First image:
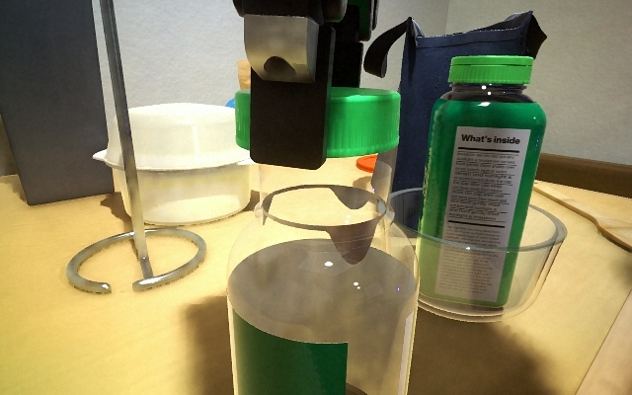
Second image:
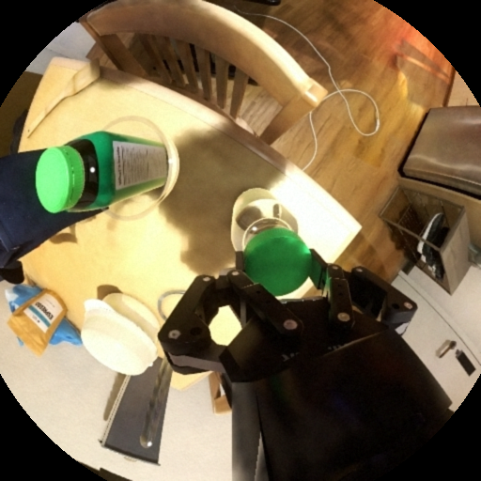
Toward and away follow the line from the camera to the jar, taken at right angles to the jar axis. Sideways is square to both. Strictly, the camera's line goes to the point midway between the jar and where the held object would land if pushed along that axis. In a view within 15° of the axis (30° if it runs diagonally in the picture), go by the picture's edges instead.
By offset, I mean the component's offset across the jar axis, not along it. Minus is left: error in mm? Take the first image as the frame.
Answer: -3 mm

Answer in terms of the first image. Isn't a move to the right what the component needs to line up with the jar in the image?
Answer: Yes

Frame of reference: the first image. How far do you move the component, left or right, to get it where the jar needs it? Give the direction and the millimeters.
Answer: 3 mm right
